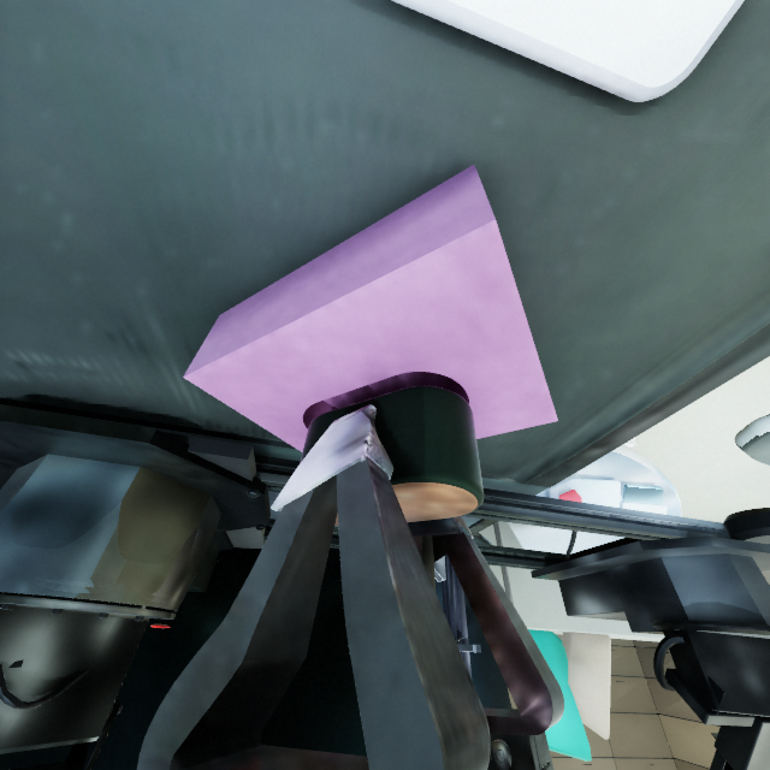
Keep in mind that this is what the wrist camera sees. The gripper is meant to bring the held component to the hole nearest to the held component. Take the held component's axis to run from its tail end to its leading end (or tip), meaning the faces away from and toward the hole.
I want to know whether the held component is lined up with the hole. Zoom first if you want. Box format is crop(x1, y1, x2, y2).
crop(230, 240, 520, 530)
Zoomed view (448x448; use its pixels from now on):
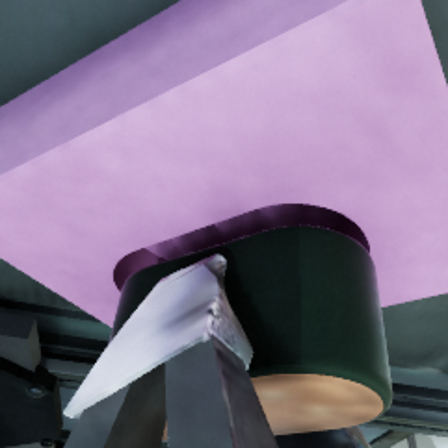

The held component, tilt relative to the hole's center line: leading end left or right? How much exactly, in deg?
right, 1°

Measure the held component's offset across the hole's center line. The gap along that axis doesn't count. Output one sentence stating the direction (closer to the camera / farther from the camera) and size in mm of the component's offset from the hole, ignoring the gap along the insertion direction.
The component is 2.1 mm farther from the camera.

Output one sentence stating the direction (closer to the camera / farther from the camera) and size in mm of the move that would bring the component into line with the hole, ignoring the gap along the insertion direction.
Move it 2.1 mm closer to the camera.
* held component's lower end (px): (241, 283)
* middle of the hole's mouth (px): (234, 271)
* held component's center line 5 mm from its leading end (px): (240, 300)
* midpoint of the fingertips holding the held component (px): (254, 308)
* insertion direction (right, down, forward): [0.05, -0.77, 0.63]
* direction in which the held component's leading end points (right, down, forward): [0.06, -0.78, 0.63]
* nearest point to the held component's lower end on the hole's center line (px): (233, 278)
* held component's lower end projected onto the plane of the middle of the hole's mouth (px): (242, 276)
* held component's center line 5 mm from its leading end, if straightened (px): (240, 300)
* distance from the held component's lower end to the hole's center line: 3.0 mm
